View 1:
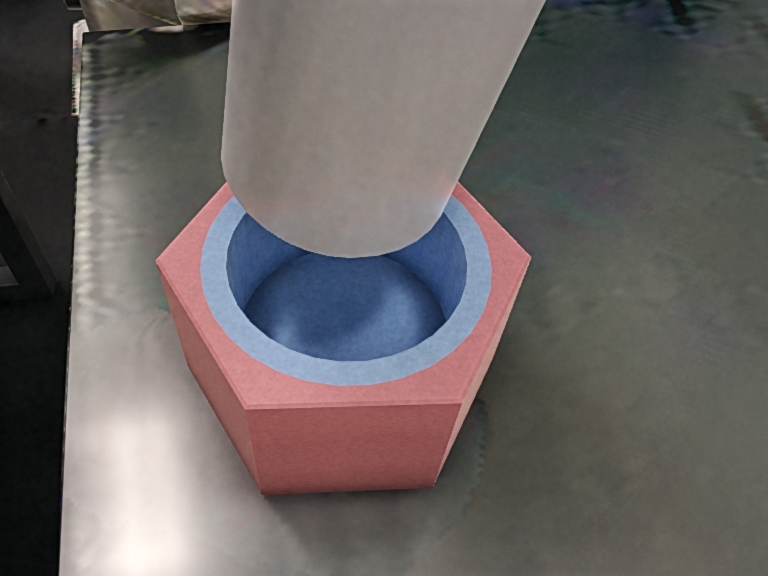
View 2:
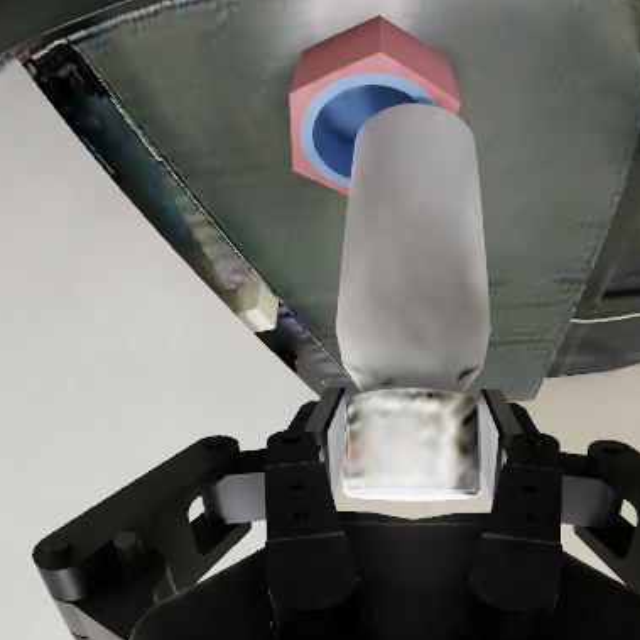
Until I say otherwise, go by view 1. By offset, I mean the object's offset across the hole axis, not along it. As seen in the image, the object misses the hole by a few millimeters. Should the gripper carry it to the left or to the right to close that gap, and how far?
To the right, 3 mm
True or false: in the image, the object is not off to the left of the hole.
False
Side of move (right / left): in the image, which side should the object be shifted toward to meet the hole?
Right
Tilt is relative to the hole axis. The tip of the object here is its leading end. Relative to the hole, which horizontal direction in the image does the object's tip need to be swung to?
Right
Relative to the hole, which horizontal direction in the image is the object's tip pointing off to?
Left
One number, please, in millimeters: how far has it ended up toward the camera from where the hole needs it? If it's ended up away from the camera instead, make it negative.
-19 mm
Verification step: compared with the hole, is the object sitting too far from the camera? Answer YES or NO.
YES
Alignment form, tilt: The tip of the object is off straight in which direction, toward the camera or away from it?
The tip is off straight by 3° away from the camera.
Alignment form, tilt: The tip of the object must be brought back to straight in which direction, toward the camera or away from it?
The tip must be brought back 3° toward the camera.
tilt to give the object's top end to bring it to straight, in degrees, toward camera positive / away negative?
-3°
